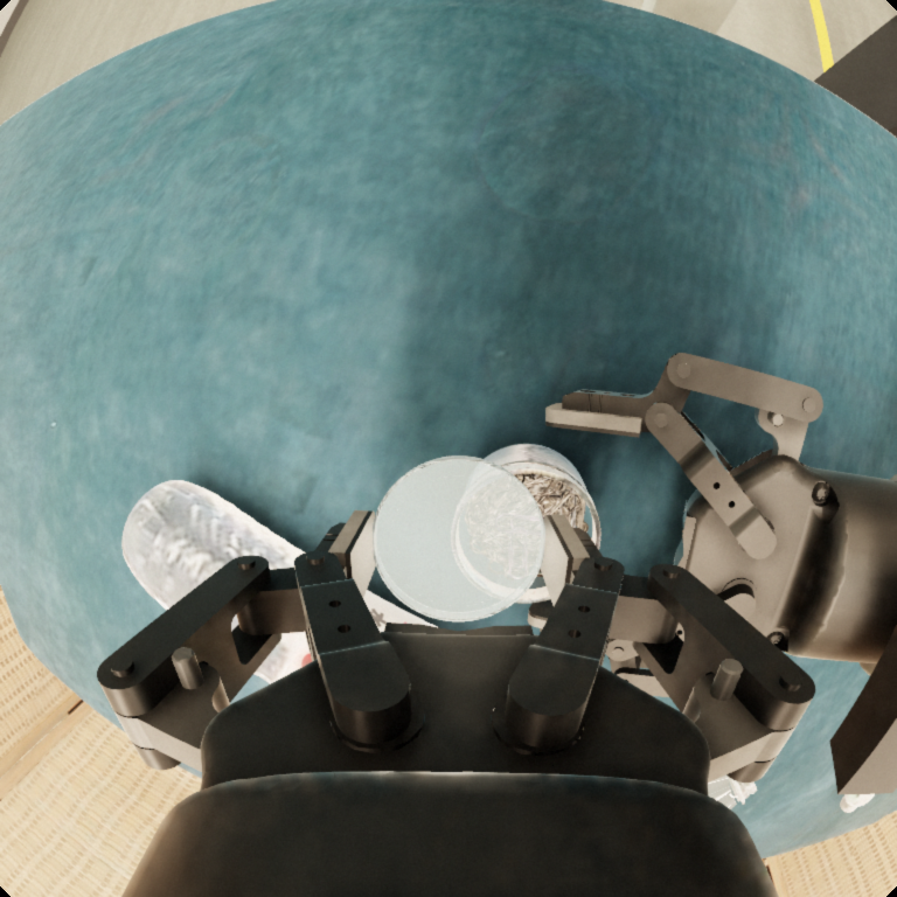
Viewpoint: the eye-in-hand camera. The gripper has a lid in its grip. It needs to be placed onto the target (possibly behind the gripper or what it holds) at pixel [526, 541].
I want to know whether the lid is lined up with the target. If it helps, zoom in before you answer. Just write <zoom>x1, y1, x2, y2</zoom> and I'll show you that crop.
<zoom>230, 400, 710, 880</zoom>
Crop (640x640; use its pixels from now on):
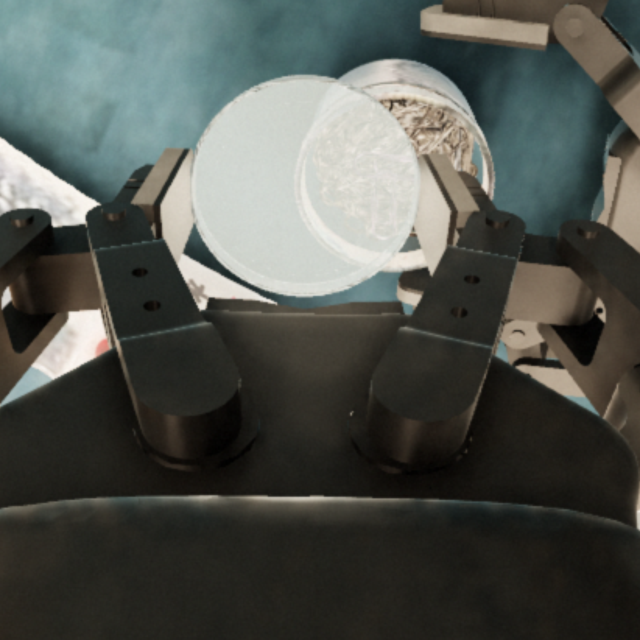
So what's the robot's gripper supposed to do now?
Swing the lid's rear end 7° left and 8° to the far side, pivoting on its leading end. Shift the lid 24.9 mm right. Then guide it straight on.
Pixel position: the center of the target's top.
(394, 189)
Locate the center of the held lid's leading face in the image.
(304, 185)
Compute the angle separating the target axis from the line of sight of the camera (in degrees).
26
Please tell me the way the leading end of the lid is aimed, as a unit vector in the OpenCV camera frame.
[0.02, -0.12, 0.99]
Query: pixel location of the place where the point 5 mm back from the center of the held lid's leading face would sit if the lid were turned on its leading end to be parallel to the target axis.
(302, 194)
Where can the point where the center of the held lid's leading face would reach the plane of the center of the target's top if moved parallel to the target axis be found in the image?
(307, 175)
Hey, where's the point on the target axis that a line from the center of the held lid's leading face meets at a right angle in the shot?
(394, 200)
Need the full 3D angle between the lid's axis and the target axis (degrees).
11
